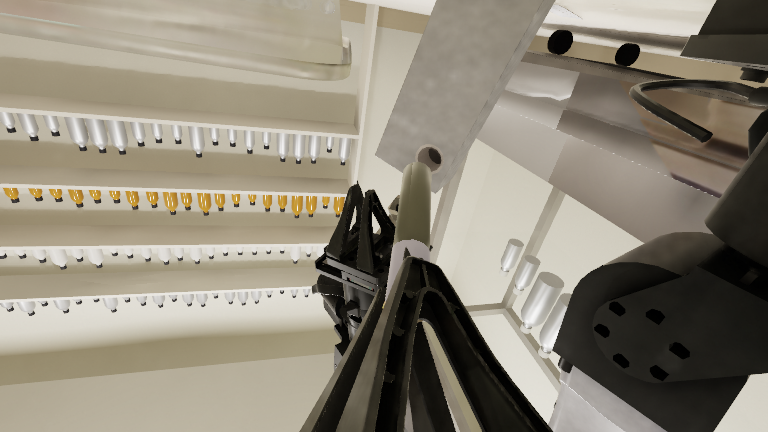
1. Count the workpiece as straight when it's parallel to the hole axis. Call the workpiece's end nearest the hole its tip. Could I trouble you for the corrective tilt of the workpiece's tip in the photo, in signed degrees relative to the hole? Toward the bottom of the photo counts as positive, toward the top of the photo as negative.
+15°
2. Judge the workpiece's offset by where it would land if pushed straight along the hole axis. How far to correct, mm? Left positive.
7 mm
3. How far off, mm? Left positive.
-7 mm
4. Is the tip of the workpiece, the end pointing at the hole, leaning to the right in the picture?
No
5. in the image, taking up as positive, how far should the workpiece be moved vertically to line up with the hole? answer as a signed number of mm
-3 mm
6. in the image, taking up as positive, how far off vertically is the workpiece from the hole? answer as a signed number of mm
+3 mm
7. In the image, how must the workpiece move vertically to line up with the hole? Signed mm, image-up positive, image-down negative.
-3 mm
